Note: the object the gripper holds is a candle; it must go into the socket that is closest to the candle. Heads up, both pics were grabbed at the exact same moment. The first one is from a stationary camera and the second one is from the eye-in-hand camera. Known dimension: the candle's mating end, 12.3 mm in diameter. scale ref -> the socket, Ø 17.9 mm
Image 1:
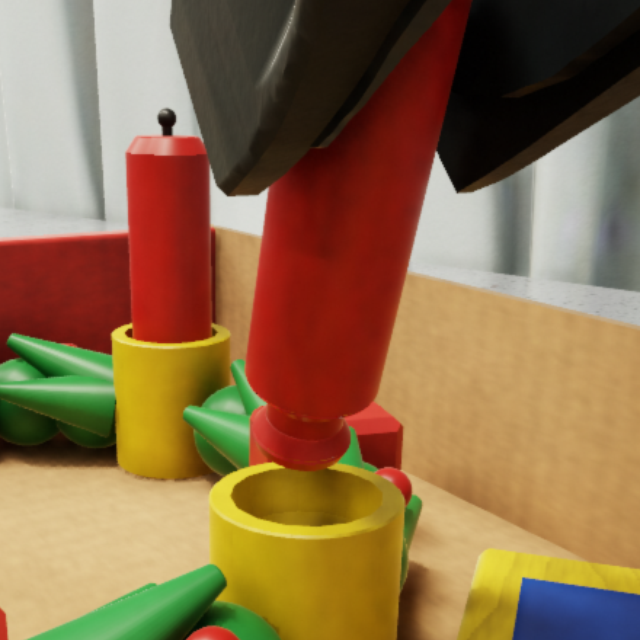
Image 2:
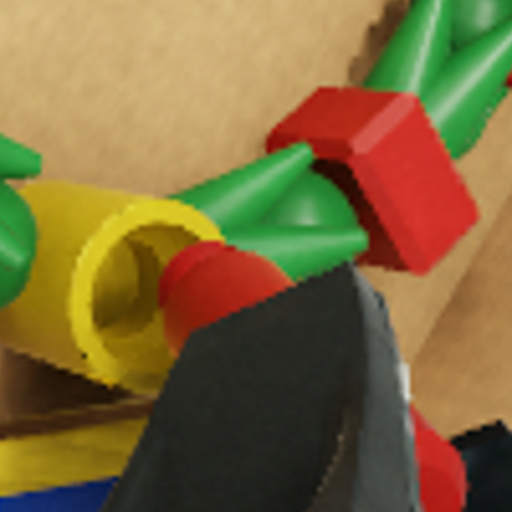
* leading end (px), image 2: [202, 283]
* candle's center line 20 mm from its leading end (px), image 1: [325, 304]
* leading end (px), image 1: [299, 443]
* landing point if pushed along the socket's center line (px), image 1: [298, 482]
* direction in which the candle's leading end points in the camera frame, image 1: [-0.14, 0.77, 0.62]

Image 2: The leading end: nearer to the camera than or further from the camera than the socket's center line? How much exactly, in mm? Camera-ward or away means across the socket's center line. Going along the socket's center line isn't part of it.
further, 2.5 mm

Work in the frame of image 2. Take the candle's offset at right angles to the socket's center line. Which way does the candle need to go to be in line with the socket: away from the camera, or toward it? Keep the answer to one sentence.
It needs to go toward the camera.
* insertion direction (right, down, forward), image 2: [-0.54, -0.01, 0.84]
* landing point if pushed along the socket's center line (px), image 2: [179, 278]
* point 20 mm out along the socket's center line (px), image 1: [311, 334]
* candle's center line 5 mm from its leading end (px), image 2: [215, 299]
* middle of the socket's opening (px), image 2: [156, 297]
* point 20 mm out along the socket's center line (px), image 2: [249, 321]

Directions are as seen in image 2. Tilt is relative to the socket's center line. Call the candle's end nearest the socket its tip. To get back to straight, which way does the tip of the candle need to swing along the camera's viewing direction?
Toward the camera
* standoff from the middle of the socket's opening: 5.3 mm
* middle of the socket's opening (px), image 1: [306, 494]

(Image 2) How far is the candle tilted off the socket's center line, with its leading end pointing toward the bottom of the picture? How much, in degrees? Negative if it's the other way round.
-16

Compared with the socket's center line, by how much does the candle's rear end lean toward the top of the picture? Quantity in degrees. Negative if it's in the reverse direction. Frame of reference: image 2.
-16

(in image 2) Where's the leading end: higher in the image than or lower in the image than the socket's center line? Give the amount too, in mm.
higher, 3.0 mm
